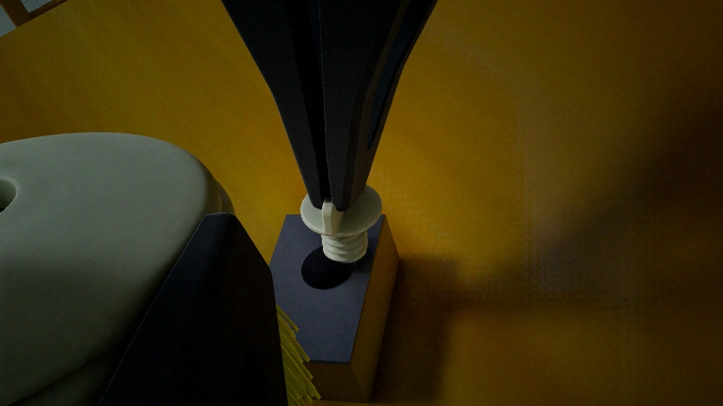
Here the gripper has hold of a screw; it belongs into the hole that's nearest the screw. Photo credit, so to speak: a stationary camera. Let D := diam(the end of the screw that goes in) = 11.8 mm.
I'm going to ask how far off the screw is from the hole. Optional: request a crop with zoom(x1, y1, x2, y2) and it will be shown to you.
zoom(270, 180, 420, 330)
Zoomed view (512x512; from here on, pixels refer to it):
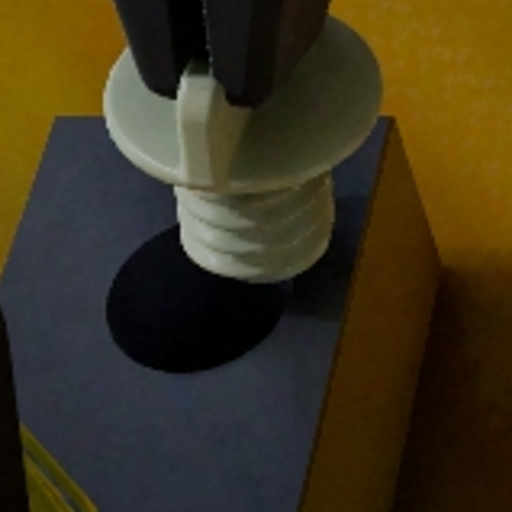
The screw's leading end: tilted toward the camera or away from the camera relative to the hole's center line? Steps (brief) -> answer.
Leading end at [256, 238]
10 mm back along its center line: [246, 142]
If it were straight, that would be at [223, 154]
The difference has a component of 4.0 px away from the camera
At about 9.91 px/mm, that's 4.0 / 9.91 = 0.4 mm
Its rear end leans asin(0.4 / 10) = 2° that way, so its leading end points toward the camera
=> Toward
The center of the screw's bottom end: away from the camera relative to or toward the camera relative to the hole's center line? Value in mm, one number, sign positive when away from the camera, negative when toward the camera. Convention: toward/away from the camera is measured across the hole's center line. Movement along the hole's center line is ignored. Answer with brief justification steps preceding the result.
Leading end at [256, 238], hole at [198, 293]
Gap along the axis ≈ 2.8 mm
Pushed straight in, it lands at [265, 260]
Its miss has a component of 4.1 px away from the camera
Scale that way ≈ 9.89 px/mm
Offset = 4.1 / 9.89 = 0.4 mm
=> 0.4
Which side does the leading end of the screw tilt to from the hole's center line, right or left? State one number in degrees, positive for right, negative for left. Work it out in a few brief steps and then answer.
Leading end at [256, 238]
10 mm back along its center line: [246, 142]
If it were straight, that would be at [223, 154]
The difference has a component of 26.5 px right
At about 13.63 px/mm, that's 26.5 / 13.63 = 1.9 mm
Its rear end leans asin(1.9 / 10) = 11° that way, so its leading end points left
=> -11
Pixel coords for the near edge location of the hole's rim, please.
[227, 363]
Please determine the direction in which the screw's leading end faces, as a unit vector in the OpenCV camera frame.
[0.06, 0.75, 0.66]
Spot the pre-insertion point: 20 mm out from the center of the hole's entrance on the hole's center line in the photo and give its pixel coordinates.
[124, 125]
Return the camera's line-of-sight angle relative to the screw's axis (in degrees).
45
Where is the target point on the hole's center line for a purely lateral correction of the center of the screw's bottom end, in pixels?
[189, 271]
